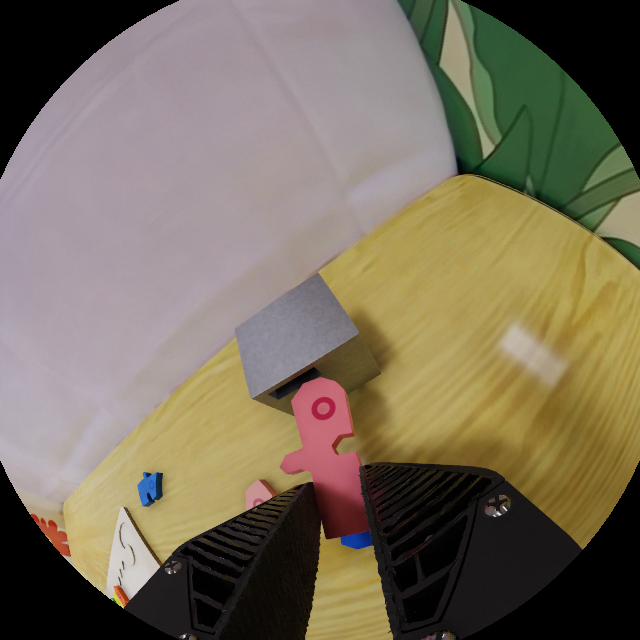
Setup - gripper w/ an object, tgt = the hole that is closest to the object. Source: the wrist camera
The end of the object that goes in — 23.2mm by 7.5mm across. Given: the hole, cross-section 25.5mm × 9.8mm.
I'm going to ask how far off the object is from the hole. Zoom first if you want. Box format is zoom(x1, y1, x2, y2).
zoom(190, 290, 460, 560)
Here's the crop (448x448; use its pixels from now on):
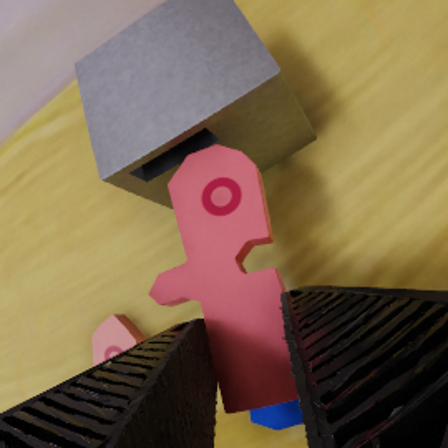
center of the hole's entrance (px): (174,156)
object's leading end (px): (207,154)
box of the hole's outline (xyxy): [128, 127, 220, 182]
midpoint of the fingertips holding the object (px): (249,319)
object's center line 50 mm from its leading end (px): (255,340)
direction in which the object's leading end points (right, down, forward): [-0.22, -0.71, 0.67]
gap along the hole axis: 4.4 mm
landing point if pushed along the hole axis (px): (201,141)
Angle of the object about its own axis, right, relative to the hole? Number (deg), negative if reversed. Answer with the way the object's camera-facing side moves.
+8
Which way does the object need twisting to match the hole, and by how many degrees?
Counterclockwise, 8°
